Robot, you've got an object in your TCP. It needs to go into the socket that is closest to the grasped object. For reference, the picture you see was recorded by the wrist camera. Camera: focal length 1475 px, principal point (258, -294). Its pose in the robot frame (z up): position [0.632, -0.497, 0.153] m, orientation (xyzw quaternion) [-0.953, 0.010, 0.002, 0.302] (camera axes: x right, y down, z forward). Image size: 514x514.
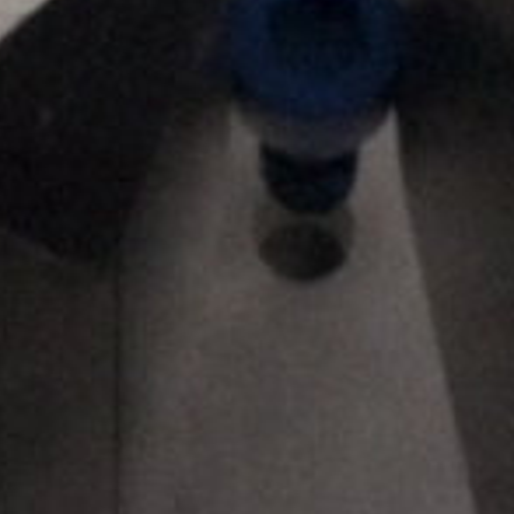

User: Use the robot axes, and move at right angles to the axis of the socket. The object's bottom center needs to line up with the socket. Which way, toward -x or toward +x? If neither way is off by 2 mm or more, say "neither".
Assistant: neither
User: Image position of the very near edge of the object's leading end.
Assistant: (306, 216)
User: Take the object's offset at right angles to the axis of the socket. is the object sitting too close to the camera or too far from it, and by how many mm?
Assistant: too far from the camera, 2.8 mm
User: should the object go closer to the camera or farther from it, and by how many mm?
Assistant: closer to the camera, 2.8 mm
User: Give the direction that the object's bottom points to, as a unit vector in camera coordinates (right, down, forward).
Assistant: [0.01, 0.59, 0.81]
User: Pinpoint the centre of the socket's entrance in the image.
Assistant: (302, 228)
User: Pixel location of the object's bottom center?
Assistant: (308, 167)
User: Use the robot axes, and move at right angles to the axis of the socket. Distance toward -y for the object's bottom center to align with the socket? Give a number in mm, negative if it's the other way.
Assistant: 2.7
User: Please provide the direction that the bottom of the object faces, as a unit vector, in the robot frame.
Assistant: [0.00, -0.02, -1.00]
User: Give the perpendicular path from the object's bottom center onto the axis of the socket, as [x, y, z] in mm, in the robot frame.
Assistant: [-0.5, -2.7, 0.0]
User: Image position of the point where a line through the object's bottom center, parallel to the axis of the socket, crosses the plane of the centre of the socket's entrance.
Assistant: (307, 196)
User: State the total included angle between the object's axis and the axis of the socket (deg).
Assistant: 1
